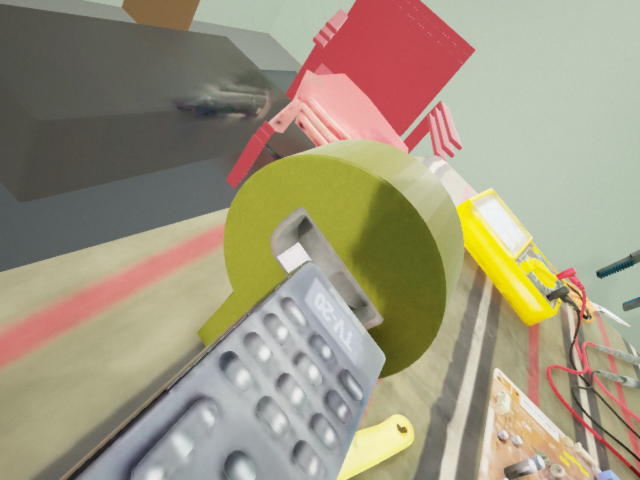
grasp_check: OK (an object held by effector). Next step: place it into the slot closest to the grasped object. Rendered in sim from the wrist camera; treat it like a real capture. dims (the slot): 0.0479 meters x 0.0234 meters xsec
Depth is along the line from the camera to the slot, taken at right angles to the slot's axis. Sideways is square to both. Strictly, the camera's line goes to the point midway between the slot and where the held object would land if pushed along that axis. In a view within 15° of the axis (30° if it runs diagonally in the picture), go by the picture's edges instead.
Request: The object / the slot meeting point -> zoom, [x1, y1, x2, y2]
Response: [200, 130, 550, 480]
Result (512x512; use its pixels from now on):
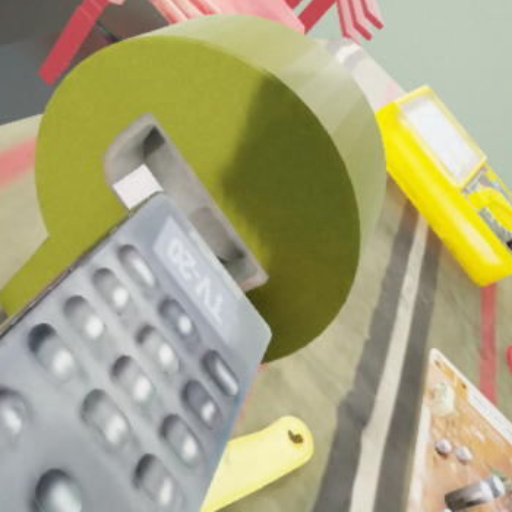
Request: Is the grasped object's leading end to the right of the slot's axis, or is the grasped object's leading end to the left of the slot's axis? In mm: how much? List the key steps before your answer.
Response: Leading end at x=190, y=275, slot at x=175, y=216
Gap along the axis ≈ 17.6 mm
Pushed straight in, it lands at x=219, y=241
Its miss has a component of 49.2 px to the right
Scale that way ≈ 3.8 px/mm
Offset = 49.2 / 3.8 = 12.9 mm
So: 12.9 mm right
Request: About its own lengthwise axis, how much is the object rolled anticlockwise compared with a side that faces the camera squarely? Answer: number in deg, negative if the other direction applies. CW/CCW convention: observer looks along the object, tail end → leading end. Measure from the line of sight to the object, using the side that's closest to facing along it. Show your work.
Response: Across its leading end, its midline runs from x=135, y=204 to x=243, y=346
Square to the camera, that would run from x=118, y=223 to x=265, y=330
So it's rolled about 21° clockwise
So: -21
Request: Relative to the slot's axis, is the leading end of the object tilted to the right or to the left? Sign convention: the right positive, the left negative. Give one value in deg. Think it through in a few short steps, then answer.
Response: Leading end at x=190, y=275
50 mm back along its center line: x=77, y=436
If it were straight, that would be at x=61, y=427
The difference has a component of 17.4 px to the right
At about 6.16 px/mm, that's 17.4 / 6.16 = 2.8 mm
Its tail end leans asin(2.8 / 50) = 3° that way, so its leading end points to the left
So: -3
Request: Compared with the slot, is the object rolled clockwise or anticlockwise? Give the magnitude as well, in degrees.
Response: 0°
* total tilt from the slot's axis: 4°
